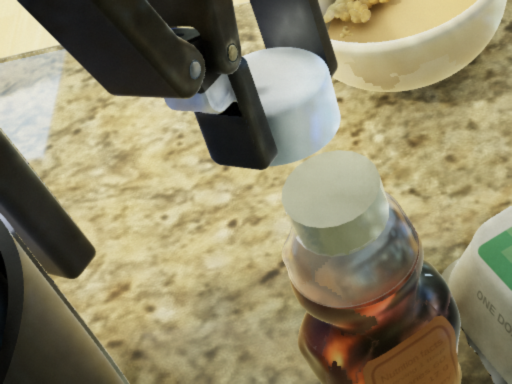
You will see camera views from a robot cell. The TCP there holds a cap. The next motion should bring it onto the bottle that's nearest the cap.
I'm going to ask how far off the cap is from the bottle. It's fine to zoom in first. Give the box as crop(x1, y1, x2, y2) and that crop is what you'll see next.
crop(150, 40, 440, 330)
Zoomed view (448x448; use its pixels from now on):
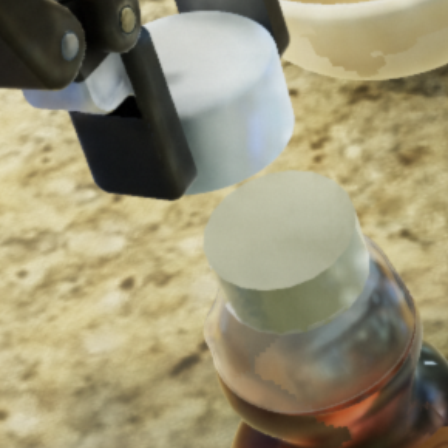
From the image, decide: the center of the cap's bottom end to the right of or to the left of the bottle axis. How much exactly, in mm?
9.2 mm left
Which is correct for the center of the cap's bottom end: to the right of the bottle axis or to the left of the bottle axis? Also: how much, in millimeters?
9.2 mm left
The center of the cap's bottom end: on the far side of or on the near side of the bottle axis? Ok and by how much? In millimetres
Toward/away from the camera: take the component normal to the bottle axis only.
2.7 mm to the far side
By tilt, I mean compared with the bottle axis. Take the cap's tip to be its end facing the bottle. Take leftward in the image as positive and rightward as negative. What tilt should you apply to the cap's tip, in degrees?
-5.9°
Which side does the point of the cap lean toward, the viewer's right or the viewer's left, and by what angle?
The viewer's left, 5.9°
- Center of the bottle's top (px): [278, 228]
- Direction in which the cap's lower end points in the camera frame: [0.20, 0.75, 0.63]
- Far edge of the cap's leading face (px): [180, 83]
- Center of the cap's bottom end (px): [199, 134]
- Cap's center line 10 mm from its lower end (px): [190, 97]
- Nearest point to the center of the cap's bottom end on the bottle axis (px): [242, 127]
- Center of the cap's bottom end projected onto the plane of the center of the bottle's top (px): [237, 234]
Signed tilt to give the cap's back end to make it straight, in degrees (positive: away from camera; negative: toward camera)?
-6.6°
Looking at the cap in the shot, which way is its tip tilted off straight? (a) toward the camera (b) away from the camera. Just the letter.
a
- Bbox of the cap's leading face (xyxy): [105, 77, 294, 196]
